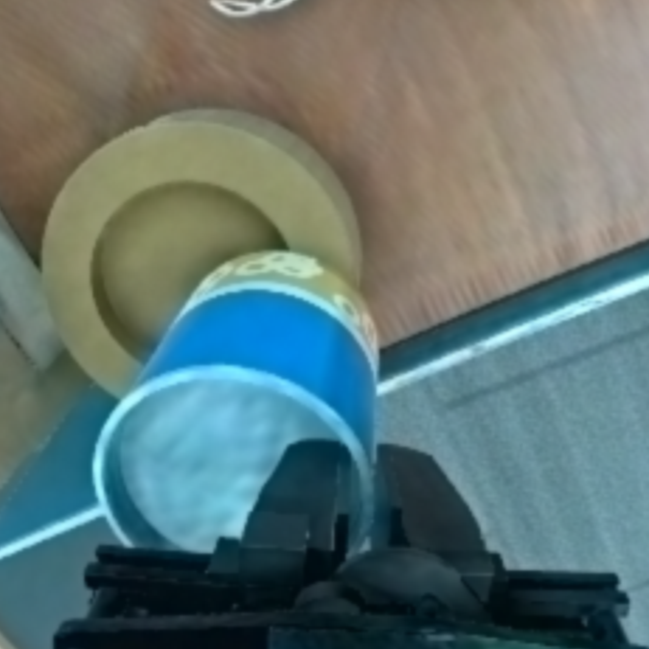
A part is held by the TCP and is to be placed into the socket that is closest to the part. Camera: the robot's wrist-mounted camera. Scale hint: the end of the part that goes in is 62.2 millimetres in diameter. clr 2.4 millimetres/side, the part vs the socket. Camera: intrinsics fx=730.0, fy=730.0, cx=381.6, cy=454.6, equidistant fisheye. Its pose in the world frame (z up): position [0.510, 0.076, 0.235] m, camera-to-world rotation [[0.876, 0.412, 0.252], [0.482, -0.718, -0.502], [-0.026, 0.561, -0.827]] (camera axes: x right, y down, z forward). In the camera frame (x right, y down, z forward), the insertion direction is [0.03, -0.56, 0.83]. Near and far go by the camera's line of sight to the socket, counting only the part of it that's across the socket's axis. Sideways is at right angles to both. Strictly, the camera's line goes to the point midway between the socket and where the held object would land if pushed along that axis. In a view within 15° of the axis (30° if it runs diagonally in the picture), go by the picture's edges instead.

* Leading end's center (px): (278, 345)
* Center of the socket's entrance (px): (190, 286)
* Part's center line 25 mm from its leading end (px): (266, 383)
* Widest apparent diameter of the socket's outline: 212 px
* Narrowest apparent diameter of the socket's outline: 194 px
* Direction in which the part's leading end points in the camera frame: [0.02, -0.56, 0.83]
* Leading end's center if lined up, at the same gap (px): (188, 289)
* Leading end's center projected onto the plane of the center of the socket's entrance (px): (280, 341)
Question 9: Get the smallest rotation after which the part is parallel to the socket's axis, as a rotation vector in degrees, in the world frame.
[0, 0, 0]
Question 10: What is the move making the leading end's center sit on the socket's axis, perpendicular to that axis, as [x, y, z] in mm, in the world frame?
[-33.0, 3.9, 0.0]
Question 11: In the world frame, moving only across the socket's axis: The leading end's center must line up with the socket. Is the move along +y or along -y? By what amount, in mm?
4 mm +y
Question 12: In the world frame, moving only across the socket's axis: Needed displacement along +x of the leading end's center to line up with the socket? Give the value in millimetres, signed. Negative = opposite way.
-33
